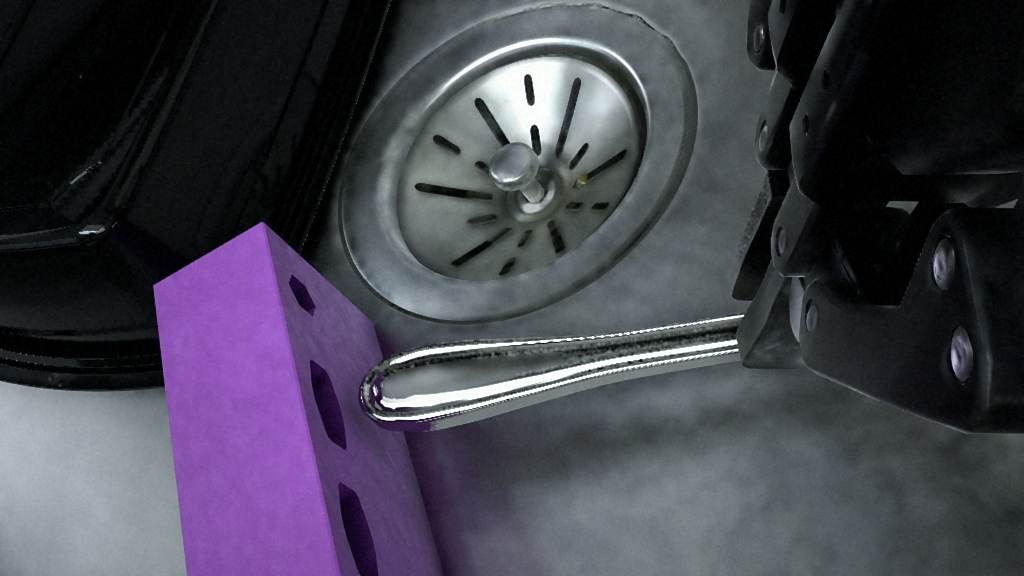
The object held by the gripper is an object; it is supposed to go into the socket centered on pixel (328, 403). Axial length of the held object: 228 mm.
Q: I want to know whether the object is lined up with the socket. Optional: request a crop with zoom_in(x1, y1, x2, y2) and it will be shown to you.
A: zoom_in(230, 90, 710, 570)
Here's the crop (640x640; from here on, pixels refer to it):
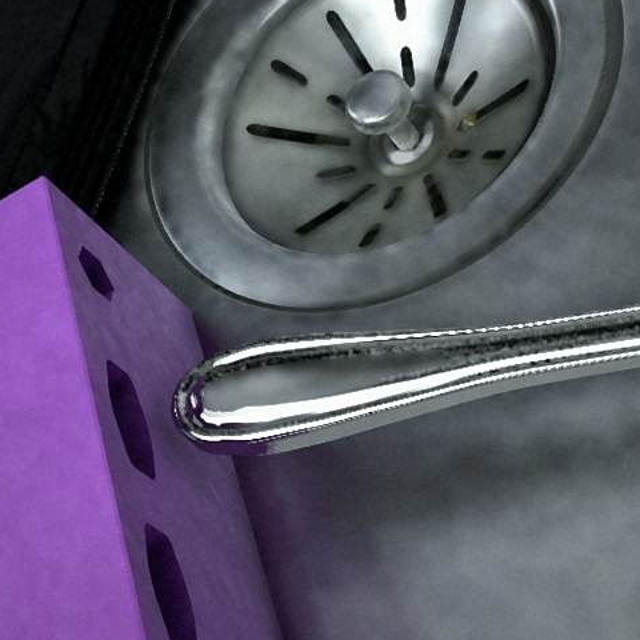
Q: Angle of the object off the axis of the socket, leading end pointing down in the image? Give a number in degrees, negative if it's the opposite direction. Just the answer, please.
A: -18
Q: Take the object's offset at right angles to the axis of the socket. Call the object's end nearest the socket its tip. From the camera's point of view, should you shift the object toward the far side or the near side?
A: The near side
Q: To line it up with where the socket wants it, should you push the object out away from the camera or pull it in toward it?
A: Pull in
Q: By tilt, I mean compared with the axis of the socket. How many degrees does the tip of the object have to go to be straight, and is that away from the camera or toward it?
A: 9°, toward the camera
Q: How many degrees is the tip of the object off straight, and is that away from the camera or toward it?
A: 9°, away from the camera
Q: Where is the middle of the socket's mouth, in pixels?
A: (130, 418)
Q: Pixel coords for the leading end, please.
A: (177, 410)
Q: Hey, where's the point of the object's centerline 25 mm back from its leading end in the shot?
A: (306, 389)
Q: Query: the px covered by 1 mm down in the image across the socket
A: 5.9
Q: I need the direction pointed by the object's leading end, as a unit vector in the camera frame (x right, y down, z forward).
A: [-0.94, 0.18, 0.29]
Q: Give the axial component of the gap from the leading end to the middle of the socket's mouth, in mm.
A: 3.0
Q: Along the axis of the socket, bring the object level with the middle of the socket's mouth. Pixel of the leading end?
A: (163, 418)
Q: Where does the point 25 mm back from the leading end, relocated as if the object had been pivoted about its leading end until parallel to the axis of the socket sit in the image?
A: (297, 345)
